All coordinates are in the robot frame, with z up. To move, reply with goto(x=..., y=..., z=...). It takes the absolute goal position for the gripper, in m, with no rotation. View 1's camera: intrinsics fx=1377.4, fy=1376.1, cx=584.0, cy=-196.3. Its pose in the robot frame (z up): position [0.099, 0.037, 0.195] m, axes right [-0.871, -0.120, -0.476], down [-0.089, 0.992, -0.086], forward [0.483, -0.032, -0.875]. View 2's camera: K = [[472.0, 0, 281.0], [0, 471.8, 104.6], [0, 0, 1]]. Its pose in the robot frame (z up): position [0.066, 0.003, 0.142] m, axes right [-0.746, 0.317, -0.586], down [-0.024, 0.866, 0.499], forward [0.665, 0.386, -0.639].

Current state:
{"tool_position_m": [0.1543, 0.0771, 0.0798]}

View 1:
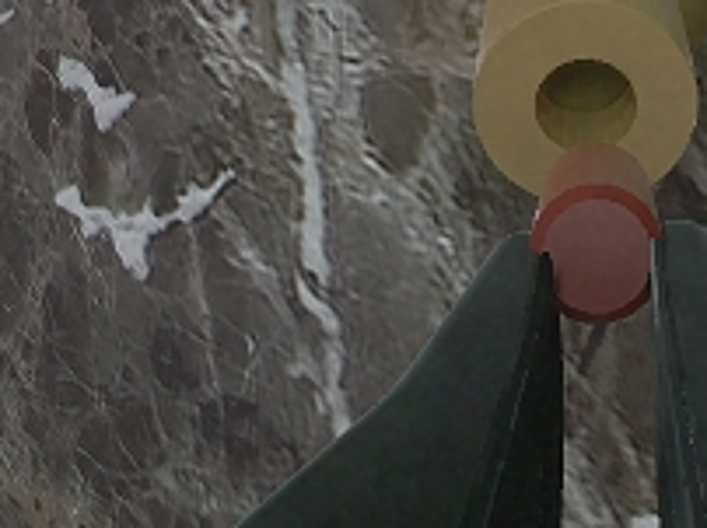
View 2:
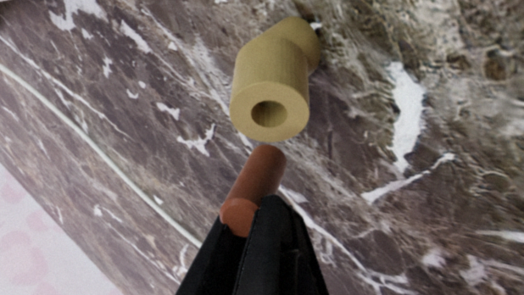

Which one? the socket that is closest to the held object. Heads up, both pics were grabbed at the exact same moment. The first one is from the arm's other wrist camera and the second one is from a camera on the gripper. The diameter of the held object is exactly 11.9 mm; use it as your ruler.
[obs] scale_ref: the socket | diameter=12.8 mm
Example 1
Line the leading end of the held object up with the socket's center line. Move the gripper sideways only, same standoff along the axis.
goto(x=0.1550, y=0.0774, z=0.0801)
